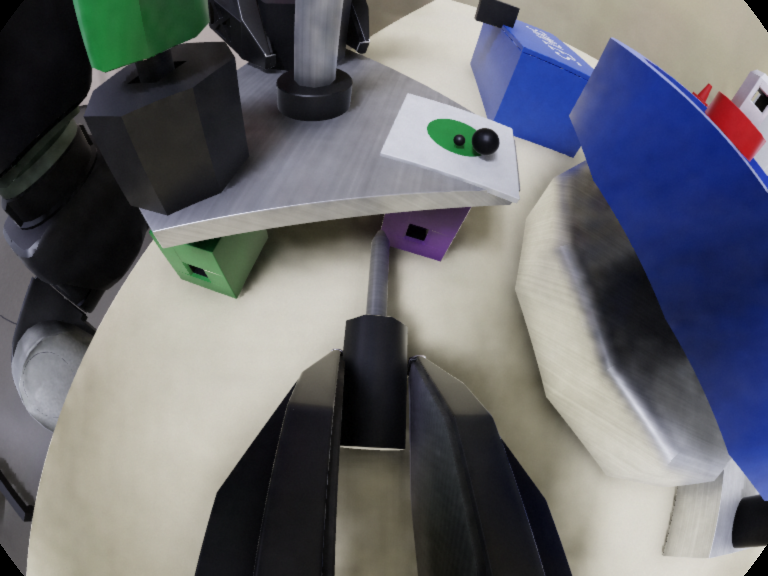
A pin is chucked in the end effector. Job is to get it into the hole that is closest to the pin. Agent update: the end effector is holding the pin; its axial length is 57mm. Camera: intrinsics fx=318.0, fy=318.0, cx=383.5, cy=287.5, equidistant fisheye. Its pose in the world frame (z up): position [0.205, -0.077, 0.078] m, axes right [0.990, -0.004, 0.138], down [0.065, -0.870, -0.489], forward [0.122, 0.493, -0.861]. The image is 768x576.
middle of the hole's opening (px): [416, 233]
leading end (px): [381, 231]
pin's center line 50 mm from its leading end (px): [370, 416]
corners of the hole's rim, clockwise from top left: [409, 224], [428, 230], [423, 242], [405, 237]
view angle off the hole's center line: 50°
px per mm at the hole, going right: 3.3
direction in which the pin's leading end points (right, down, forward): [0.04, -0.86, 0.51]
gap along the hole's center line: 6.5 mm
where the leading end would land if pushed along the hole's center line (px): [386, 215]
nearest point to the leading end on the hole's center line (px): [412, 250]
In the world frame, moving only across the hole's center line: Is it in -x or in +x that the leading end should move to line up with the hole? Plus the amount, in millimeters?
+x, 9.9 mm
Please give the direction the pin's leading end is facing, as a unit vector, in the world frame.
[0.05, 1.00, -0.02]
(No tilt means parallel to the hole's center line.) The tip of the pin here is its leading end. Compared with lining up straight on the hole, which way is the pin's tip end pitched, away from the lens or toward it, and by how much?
Away from the lens, 2°
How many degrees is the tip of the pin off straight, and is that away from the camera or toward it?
2°, away from the camera
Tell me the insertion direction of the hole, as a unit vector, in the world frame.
[0.24, 0.97, 0.02]
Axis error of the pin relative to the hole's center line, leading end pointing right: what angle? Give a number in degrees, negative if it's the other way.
-11
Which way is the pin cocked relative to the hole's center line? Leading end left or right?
left
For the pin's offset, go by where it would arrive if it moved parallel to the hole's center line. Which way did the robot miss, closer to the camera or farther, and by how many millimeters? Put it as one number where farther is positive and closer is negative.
-4.3 mm
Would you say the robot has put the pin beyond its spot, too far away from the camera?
No
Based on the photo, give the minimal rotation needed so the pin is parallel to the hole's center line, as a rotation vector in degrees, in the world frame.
[2, 0, -11]
